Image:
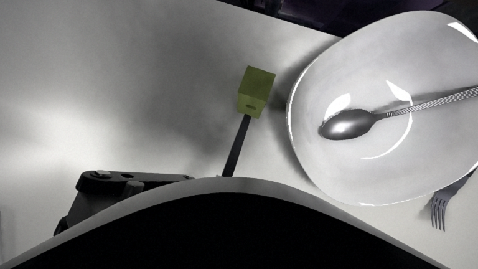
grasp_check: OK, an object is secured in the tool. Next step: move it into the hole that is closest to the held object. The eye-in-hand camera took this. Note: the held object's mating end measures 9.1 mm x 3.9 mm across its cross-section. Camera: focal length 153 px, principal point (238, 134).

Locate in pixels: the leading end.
(248, 115)
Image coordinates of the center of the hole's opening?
(251, 107)
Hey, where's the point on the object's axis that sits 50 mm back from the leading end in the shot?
(233, 155)
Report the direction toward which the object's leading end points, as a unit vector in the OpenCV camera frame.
[0.32, -0.90, 0.30]
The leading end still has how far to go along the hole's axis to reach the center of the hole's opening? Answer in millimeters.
10.6 mm
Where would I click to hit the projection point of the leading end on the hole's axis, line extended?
(248, 115)
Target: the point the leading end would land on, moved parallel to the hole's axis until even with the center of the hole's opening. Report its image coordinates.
(251, 107)
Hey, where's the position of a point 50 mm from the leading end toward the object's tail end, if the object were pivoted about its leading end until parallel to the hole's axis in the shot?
(233, 155)
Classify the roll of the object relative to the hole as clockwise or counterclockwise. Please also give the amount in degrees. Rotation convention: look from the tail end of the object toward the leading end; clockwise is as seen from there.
Can't tell exactly from this view: somewhere between 57 degrees clockwise and 3 degrees counterclockwise. I'd look again from closer, or from another side.
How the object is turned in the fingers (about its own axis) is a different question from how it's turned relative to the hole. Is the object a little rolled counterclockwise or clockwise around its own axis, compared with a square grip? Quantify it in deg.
Can't tell exactly from this view: somewhere between 60 degrees clockwise and 0 degrees. I'd look again from closer, or from another side.
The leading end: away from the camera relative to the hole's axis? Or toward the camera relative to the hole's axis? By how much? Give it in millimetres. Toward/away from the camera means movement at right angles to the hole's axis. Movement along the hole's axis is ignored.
Can't tell exactly from this view: somewhere between 8.0 mm toward and 5.0 mm away. I'd look again from closer, or from another side.
